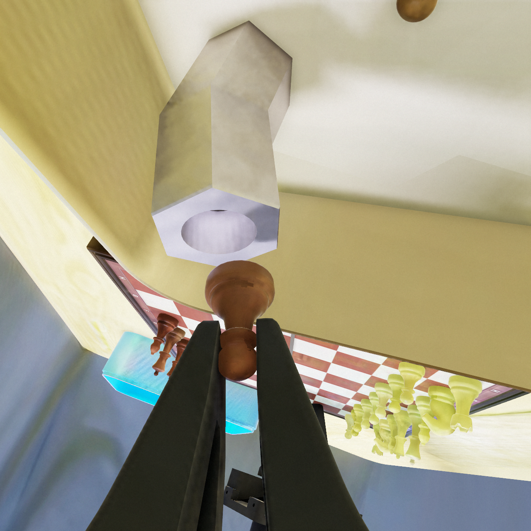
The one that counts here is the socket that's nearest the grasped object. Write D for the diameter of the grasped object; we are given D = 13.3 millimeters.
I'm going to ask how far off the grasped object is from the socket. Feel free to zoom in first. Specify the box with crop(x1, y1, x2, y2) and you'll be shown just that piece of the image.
crop(110, 150, 370, 410)
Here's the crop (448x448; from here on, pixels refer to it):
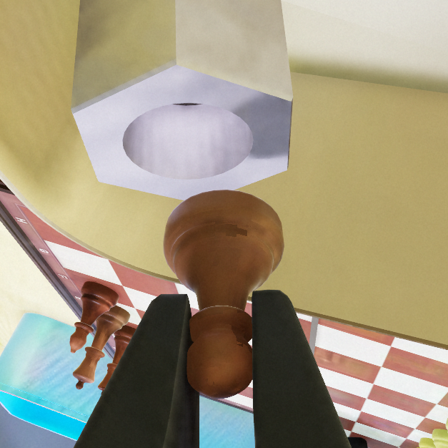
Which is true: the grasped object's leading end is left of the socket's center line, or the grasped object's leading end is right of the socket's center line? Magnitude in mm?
3.7 mm right
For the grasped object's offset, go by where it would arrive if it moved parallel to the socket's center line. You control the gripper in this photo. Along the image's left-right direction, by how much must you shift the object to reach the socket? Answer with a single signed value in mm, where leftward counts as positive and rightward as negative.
+3.7 mm
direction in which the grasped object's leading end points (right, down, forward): [-0.04, -0.70, 0.71]
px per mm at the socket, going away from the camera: 4.9
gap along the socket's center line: 11.6 mm
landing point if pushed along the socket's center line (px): [219, 145]
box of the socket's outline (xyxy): [122, 103, 253, 179]
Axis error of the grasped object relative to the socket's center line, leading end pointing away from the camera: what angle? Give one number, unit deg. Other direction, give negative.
15
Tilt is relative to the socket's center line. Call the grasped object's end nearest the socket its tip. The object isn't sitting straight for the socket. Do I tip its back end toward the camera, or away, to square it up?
Away
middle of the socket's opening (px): [188, 144]
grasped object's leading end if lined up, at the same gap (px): [190, 229]
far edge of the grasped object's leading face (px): [223, 268]
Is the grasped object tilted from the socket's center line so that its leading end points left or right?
right
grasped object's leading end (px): [224, 230]
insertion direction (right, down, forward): [-0.08, -0.86, 0.51]
